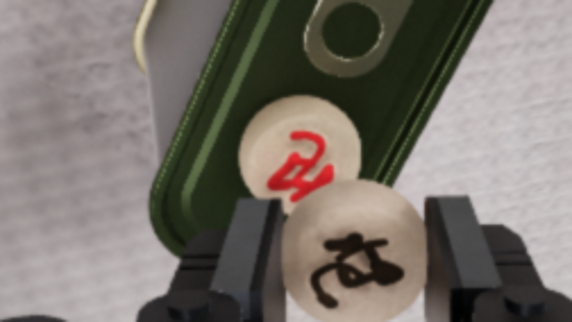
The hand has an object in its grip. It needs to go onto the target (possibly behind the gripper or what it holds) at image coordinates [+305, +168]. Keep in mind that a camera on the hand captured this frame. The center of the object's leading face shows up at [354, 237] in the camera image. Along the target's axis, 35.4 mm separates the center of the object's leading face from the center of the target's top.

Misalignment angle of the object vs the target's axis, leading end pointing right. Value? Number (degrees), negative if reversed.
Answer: 11.2
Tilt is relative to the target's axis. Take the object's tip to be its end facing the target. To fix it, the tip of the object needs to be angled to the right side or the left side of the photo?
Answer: It needs to be angled to the left side.
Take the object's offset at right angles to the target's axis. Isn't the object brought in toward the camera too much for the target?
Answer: Yes
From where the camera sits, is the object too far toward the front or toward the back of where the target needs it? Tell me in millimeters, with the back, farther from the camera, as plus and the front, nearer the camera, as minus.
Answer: -6.0 mm
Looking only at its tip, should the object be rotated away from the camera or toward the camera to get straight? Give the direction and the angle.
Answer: Toward the camera, 5.1°
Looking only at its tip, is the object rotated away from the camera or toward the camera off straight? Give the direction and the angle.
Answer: Away from the camera, 5.1°
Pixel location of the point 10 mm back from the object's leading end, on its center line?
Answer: [355, 272]
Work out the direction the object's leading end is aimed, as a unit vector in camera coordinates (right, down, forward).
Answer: [-0.02, -0.49, 0.87]
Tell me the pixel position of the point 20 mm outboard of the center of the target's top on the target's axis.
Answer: [325, 222]
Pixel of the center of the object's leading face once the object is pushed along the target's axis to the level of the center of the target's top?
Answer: [313, 137]
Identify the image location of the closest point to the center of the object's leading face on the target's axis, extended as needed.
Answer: [343, 272]
